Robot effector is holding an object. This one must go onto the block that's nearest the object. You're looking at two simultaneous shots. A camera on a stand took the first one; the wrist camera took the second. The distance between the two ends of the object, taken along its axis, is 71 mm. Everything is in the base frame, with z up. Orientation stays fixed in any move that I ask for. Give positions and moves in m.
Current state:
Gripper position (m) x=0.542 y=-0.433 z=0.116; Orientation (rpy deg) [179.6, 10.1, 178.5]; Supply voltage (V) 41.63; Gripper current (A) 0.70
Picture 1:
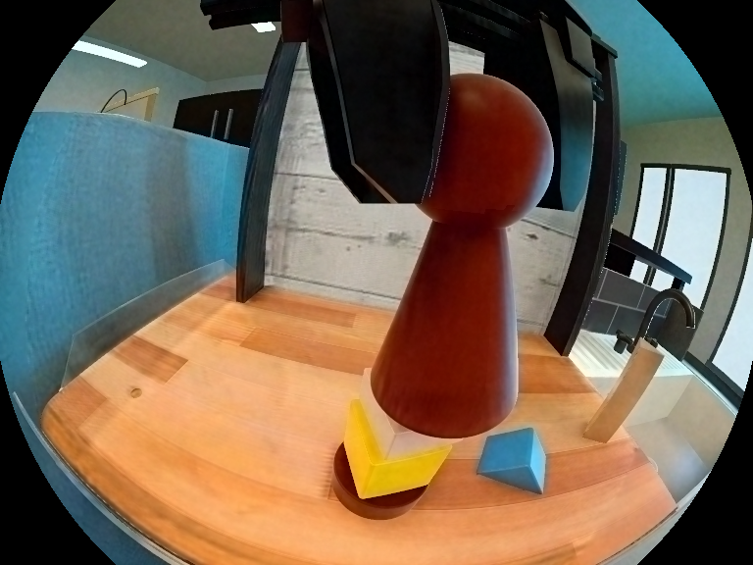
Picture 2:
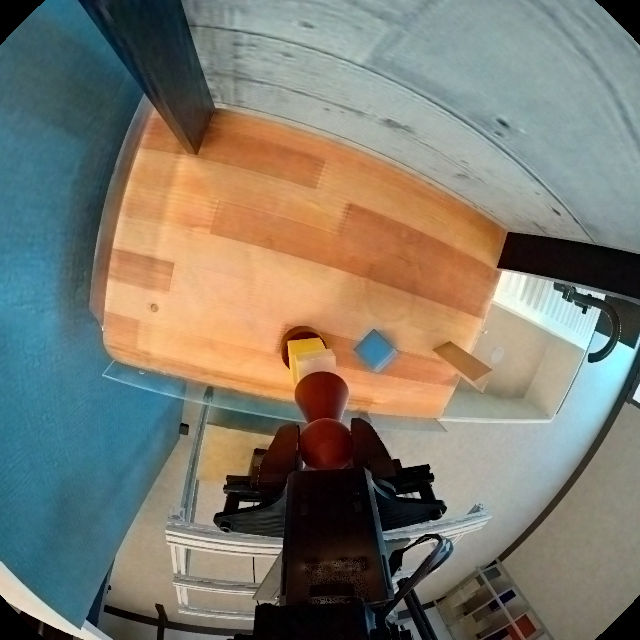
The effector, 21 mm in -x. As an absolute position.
x=0.521 y=-0.433 z=0.116
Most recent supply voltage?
41.63 V
